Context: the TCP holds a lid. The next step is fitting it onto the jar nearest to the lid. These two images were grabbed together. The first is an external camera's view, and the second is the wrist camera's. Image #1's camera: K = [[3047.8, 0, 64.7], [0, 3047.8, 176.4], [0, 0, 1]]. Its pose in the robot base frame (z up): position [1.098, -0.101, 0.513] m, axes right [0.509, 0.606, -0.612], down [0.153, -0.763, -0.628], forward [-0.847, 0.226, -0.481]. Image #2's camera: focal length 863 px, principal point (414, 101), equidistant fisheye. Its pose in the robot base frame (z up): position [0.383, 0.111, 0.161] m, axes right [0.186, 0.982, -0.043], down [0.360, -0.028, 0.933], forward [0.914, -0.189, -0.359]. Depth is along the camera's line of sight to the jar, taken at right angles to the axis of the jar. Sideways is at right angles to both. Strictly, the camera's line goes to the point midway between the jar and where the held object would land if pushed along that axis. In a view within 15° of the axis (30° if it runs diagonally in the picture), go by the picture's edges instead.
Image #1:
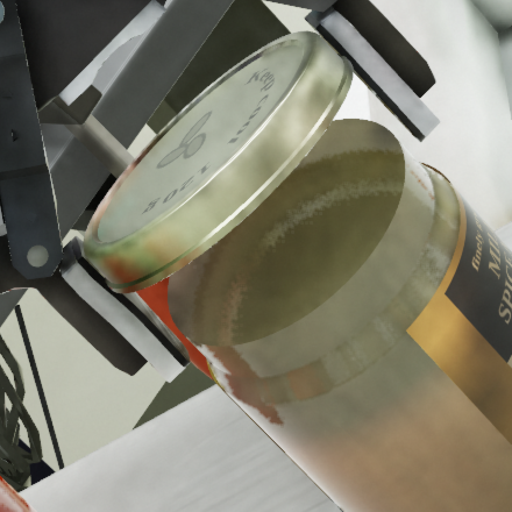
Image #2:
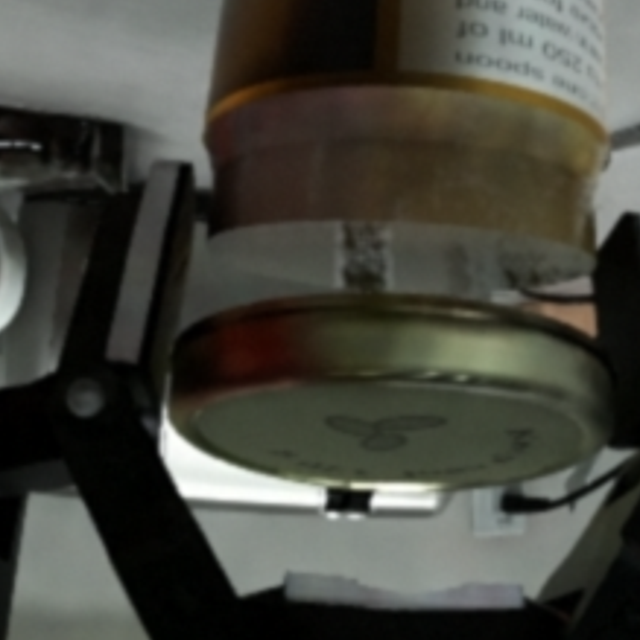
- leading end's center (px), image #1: (230, 176)
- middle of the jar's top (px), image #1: (283, 230)
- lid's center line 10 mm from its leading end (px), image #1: (201, 145)
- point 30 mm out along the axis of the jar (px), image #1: (207, 148)
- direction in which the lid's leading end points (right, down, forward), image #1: [0.68, 0.70, 0.20]
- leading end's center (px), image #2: (391, 384)
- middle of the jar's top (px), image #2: (400, 265)
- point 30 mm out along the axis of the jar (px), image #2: (392, 437)
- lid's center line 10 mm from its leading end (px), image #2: (390, 440)
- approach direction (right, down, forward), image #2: [0.04, -0.93, 0.36]
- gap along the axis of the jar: 20.8 mm
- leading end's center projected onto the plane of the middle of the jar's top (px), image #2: (397, 265)
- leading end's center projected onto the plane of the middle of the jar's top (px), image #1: (283, 232)
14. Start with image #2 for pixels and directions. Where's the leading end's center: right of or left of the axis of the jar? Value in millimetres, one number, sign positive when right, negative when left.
-0.5
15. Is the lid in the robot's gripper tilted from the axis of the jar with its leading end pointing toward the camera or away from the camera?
away
